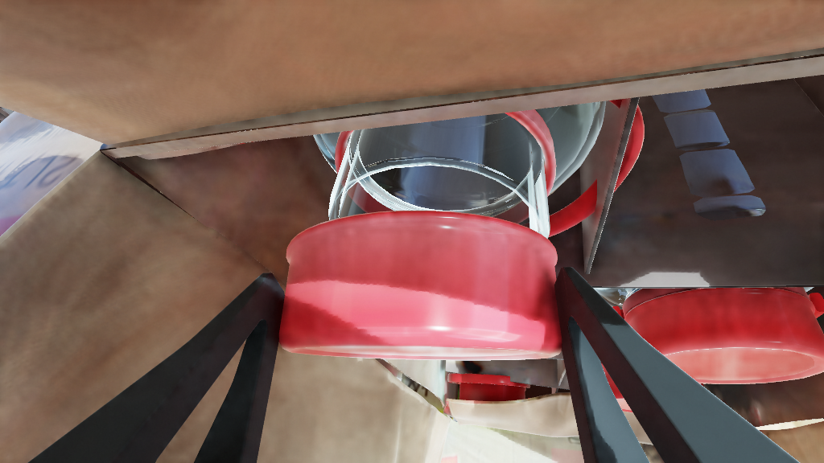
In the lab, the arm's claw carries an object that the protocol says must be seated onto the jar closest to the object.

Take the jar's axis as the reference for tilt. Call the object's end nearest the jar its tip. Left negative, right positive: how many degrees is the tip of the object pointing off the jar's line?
-7°
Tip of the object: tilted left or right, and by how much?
Left by 7°
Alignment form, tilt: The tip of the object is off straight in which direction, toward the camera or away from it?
The tip is off straight by 11° toward the camera.
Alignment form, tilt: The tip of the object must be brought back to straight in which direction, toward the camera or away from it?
The tip must be brought back 11° away from the camera.
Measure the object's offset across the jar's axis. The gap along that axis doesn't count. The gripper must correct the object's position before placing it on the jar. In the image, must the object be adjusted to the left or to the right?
To the right
